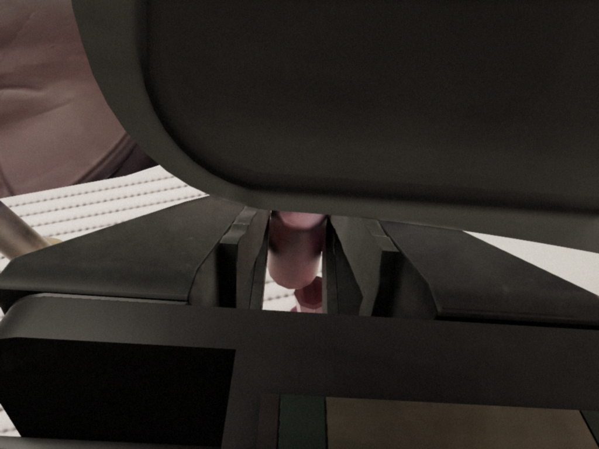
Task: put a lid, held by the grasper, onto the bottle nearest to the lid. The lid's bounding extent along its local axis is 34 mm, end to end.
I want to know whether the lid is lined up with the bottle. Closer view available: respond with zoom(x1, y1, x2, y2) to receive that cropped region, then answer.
zoom(230, 190, 400, 360)
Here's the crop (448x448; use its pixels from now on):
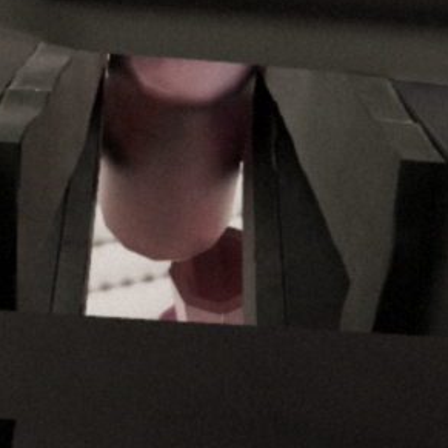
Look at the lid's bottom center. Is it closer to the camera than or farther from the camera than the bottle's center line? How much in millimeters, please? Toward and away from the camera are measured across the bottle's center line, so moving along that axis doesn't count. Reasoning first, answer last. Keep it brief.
Bottom at (165, 200), bottle at (218, 267)
Gap along the axis ≈ 9.7 mm
Pushed straight on, it lands at (172, 238)
Its miss has a component of 36.2 px farther from the camera
Scale that way ≈ 7.31 px/mm
Offset = 36.2 / 7.31 = 5.0 mm
Final answer: Farther, 5.0 mm
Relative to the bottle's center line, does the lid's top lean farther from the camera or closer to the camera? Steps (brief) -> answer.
Bottom at (165, 200)
20 mm back along its center line: (177, 112)
If it were straight, that would be at (148, 108)
The difference has a component of 6.9 px closer to the camera
At about 8.06 px/mm, that's 6.9 / 8.06 = 0.9 mm
Its top leans asin(0.9 / 20) = 3° that way, so its bottom points farther from the camera
Final answer: Closer
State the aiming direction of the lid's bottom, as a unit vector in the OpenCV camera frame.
[-0.07, 0.54, 0.84]
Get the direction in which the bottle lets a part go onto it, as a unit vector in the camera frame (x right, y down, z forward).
[0.07, 0.56, 0.83]
